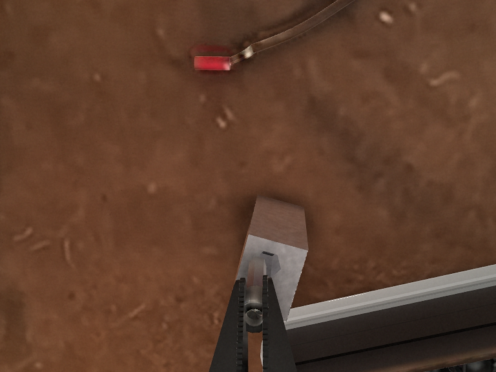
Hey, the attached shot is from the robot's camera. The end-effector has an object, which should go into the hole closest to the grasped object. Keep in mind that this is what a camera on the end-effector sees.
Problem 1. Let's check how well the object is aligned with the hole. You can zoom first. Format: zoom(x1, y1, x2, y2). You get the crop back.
zoom(210, 230, 320, 340)
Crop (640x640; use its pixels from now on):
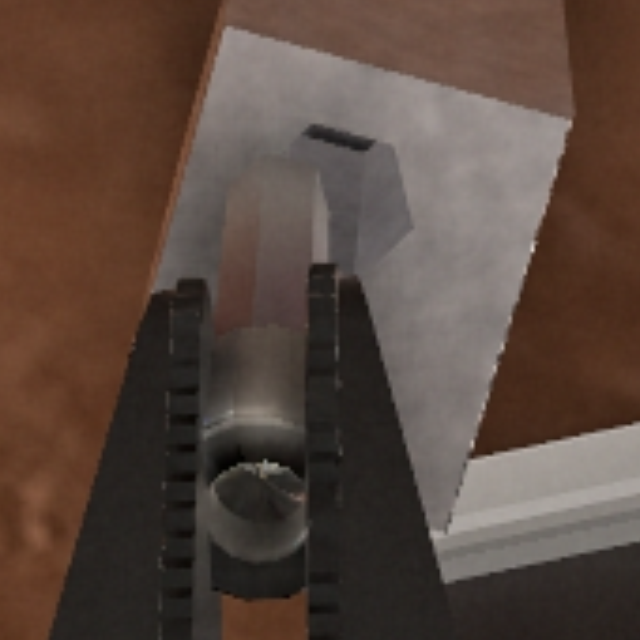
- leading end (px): (278, 200)
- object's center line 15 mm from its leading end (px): (269, 347)
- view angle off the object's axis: 23°
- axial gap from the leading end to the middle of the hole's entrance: 0.17 cm
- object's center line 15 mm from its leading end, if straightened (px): (256, 342)
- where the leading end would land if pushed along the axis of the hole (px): (280, 186)
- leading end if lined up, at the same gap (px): (331, 219)

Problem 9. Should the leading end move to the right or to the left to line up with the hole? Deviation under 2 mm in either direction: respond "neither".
right

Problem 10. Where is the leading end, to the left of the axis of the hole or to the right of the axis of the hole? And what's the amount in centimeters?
0.24 cm left

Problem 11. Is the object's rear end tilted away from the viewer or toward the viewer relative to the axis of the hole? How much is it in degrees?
1° away

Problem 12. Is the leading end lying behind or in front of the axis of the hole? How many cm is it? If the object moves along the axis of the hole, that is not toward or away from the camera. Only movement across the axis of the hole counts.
0.05 cm in front
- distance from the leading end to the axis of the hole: 0.25 cm
